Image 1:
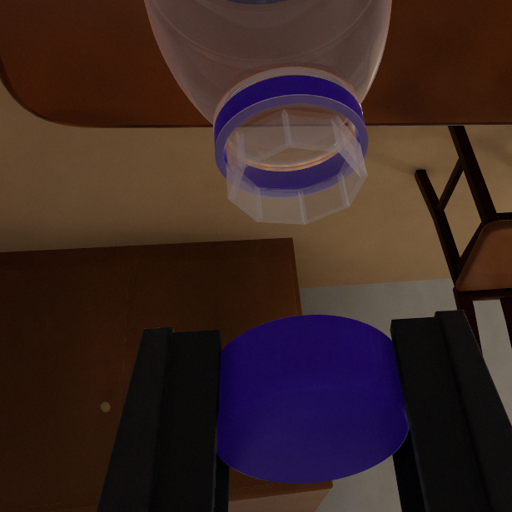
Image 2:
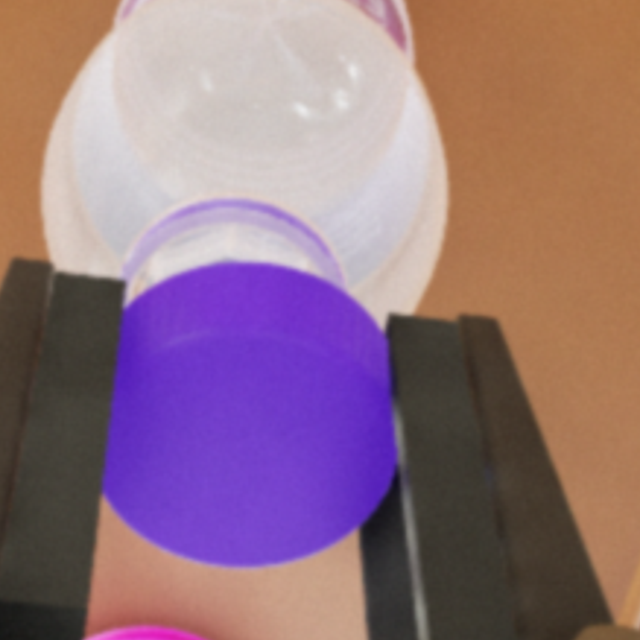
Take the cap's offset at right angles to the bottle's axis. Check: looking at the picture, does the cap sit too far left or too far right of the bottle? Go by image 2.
Too far right

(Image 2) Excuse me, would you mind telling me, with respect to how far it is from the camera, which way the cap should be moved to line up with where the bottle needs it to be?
Farther from the camera

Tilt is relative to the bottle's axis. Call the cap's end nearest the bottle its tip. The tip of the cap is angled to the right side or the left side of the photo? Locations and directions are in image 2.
It is angled to the left side.

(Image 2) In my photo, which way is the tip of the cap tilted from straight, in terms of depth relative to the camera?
Toward the camera
